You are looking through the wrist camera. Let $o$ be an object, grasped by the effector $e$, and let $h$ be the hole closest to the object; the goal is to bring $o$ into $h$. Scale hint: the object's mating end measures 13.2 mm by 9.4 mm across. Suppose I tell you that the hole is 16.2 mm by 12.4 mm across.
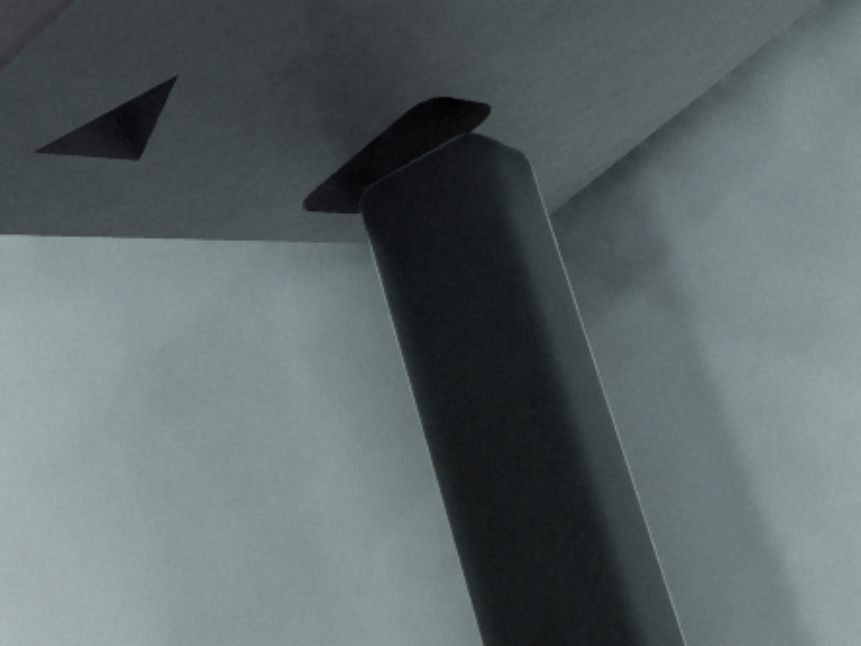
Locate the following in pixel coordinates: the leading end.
(439, 165)

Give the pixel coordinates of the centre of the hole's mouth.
(397, 157)

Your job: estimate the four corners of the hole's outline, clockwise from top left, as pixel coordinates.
(289, 211), (427, 93), (502, 105), (370, 214)

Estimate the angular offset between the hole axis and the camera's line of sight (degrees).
70

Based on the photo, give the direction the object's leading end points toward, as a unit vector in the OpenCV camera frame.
[-0.30, -0.88, 0.36]

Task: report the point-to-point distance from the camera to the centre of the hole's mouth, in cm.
16.7 cm

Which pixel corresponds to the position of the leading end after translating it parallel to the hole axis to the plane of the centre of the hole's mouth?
(417, 130)

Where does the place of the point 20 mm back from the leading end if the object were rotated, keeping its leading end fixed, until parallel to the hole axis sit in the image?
(562, 368)

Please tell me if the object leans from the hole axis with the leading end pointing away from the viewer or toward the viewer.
Away

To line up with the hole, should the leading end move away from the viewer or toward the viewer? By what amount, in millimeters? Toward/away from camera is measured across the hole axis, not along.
3.0 mm away

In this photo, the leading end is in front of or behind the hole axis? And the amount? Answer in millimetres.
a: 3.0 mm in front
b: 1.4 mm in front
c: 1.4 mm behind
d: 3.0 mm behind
a

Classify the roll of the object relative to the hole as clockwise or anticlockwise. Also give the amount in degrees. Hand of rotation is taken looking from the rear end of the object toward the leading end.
0°

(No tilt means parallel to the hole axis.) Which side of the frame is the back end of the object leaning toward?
Left

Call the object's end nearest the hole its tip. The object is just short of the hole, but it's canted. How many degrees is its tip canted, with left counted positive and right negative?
-13°

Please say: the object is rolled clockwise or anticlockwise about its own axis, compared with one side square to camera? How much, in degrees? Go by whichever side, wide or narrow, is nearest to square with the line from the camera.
30° anticlockwise
